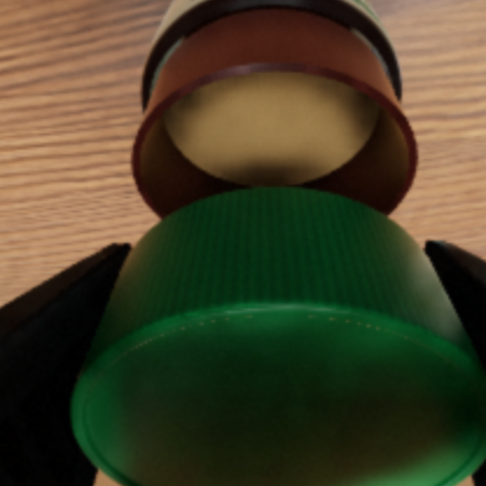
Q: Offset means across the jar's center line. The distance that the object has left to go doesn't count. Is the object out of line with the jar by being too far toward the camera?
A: No

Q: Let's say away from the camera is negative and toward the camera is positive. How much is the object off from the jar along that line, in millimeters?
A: -22.3 mm

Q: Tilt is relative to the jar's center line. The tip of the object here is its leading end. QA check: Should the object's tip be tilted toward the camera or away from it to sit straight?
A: The tip should be tilted 15° toward the camera.

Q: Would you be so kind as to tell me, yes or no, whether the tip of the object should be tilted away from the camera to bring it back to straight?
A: No
